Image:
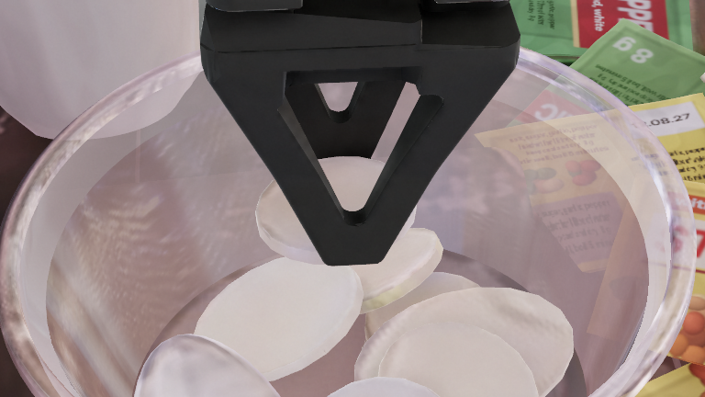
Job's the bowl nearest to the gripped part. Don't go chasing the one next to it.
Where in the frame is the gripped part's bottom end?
(336, 216)
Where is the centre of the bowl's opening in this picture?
(342, 221)
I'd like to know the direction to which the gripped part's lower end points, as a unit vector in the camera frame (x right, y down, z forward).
[0.06, 0.79, 0.61]
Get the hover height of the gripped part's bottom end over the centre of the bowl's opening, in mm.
2.4 mm
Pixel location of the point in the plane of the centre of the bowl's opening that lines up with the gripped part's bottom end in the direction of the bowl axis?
(337, 223)
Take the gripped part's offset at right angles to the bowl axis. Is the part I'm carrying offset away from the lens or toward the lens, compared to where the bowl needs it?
It's offset toward the lens.
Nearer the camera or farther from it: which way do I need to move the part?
Farther from it.
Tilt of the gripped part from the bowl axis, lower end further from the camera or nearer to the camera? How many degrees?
Nearer, 3°
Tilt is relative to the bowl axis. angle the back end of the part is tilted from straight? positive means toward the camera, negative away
-3°
